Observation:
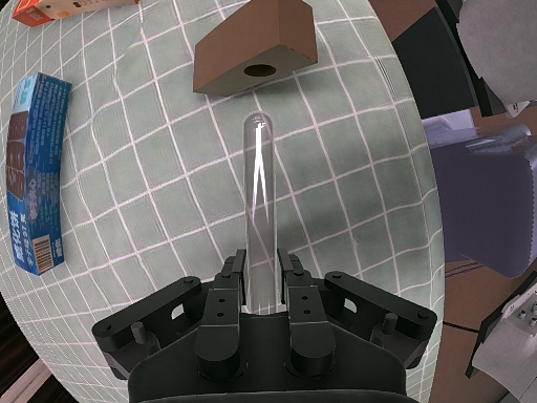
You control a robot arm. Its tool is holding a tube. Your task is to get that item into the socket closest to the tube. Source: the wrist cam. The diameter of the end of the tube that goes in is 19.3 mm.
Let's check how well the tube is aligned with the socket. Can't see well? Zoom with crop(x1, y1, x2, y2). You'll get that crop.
crop(140, 40, 370, 270)
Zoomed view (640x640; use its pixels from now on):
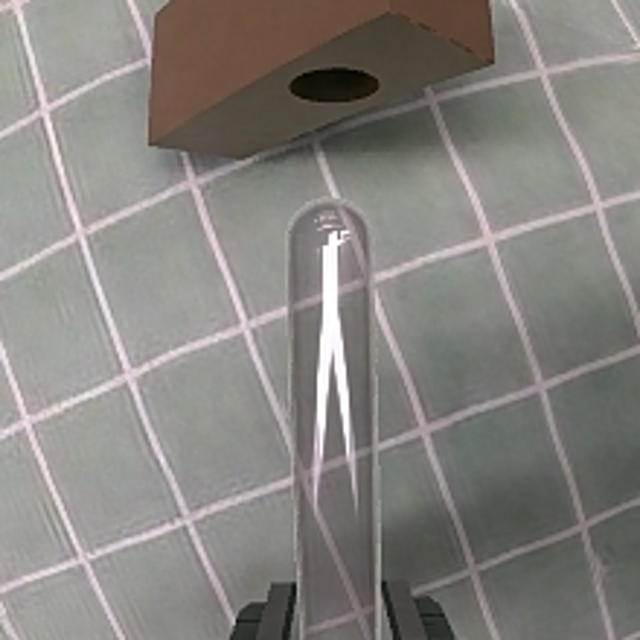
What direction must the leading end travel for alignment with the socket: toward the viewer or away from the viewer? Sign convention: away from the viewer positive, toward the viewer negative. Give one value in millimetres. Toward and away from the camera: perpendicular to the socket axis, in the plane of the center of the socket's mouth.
-5
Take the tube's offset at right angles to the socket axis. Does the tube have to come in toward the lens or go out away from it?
in
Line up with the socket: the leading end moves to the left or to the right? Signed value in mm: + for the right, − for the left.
2
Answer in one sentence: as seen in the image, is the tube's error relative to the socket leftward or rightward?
Its error is leftward.
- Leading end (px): x=328, y=198
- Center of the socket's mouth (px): x=334, y=86
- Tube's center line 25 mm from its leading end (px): x=330, y=309
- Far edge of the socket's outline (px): x=334, y=102
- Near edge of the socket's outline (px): x=334, y=68
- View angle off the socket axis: 66 degrees
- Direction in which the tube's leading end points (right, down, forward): [-0.02, -0.99, -0.15]
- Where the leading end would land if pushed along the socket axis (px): x=326, y=94
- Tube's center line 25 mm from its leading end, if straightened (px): x=331, y=309
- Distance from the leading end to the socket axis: 5 mm
